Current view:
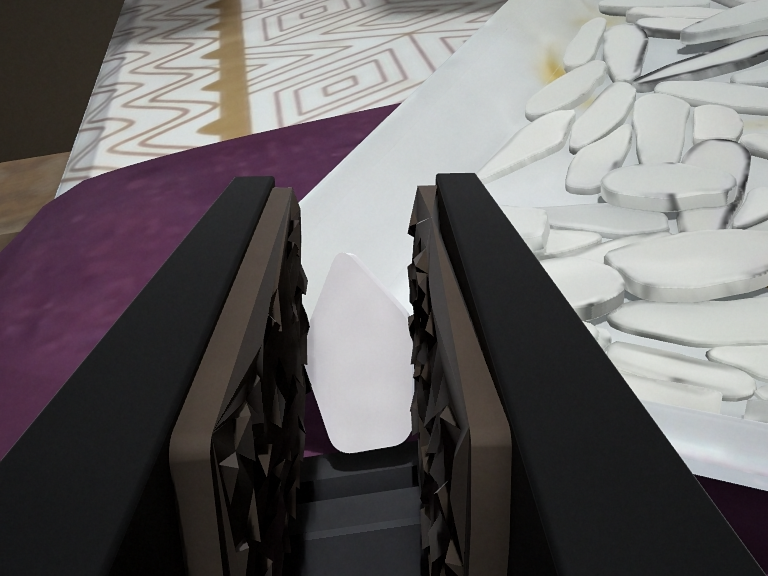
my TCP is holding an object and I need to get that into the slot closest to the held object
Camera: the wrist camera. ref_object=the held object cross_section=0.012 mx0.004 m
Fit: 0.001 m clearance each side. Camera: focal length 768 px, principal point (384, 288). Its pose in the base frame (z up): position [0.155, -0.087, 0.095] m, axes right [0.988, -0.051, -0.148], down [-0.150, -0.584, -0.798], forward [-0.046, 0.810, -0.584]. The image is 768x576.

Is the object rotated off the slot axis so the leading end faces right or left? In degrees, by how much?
1.4 degrees left
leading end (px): (375, 446)
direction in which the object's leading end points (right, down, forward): [0.14, 0.99, 0.00]
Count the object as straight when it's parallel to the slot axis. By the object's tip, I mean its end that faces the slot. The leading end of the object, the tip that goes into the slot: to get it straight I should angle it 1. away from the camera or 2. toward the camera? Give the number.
1
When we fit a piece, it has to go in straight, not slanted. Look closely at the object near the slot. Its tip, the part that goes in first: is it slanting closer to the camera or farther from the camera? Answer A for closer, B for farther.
A
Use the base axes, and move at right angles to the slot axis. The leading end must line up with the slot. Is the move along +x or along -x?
-x
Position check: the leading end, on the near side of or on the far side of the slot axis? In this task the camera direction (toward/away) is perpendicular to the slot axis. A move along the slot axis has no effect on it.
far side
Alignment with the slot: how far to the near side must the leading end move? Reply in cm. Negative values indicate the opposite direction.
0.35
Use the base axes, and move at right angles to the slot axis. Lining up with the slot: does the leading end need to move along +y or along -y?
-y
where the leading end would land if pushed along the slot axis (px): (378, 468)
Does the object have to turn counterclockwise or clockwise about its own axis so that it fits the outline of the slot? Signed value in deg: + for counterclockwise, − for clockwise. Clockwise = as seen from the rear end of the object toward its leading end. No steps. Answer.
7.8
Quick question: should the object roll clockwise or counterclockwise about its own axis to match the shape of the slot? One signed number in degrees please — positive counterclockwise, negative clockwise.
7.8
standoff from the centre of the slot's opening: 0.25 cm
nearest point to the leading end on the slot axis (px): (347, 462)
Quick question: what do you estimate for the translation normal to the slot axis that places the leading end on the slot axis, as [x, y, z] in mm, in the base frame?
[-2.8, -3.4, 1.9]
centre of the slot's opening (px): (351, 485)
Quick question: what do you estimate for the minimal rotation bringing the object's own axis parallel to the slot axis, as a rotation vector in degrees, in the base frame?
[7, -1, 0]
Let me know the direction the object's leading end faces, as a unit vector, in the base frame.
[-0.01, -0.59, -0.81]
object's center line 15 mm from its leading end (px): (356, 310)
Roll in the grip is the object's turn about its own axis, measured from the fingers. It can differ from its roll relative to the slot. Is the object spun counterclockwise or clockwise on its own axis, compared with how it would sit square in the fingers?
clockwise
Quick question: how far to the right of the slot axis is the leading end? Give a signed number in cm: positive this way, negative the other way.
0.32
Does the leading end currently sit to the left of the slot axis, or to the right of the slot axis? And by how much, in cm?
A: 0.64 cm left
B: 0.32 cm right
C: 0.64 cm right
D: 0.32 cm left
B
